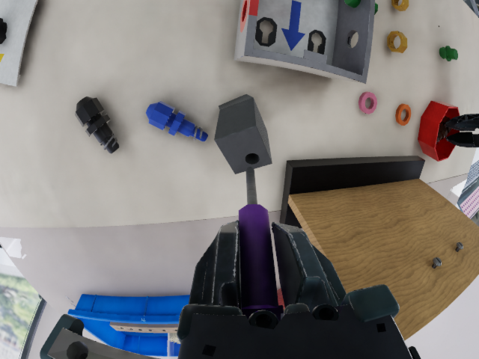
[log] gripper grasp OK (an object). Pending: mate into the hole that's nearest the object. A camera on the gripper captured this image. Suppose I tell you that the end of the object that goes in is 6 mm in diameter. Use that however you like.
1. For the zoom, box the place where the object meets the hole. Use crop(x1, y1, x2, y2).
crop(200, 130, 300, 230)
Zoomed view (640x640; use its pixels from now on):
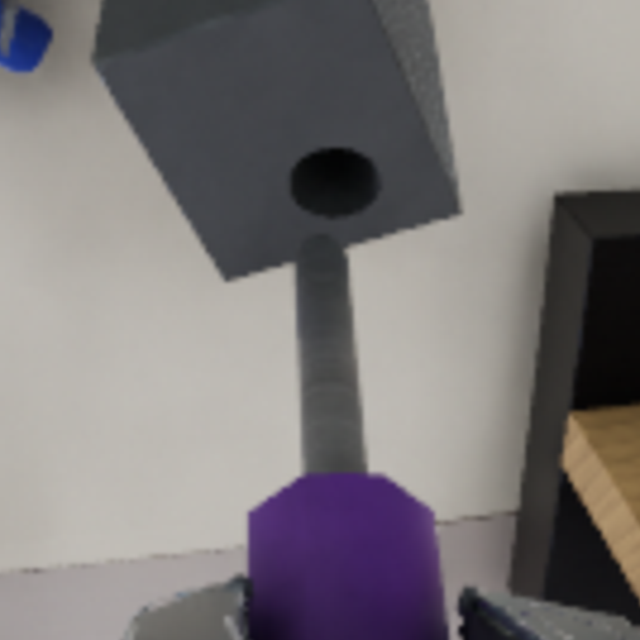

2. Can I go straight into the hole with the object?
Not yet. Swing the object's back end 6.5° to the far side, pivoting on its leading end. Shift the object 2.0 mm right. Then slide it straight in.

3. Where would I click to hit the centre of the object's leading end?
(319, 245)

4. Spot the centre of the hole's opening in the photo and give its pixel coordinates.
(334, 183)

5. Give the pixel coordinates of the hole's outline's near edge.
(333, 147)

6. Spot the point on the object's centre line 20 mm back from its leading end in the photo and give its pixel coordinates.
(328, 366)

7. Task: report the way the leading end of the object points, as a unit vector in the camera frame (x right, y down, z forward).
[0.00, -0.64, 0.77]

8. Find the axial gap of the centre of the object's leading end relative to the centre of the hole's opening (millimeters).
10.2

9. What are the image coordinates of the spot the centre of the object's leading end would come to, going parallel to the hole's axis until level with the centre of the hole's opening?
(317, 184)

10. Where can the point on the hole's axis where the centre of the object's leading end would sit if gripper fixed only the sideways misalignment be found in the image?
(337, 244)
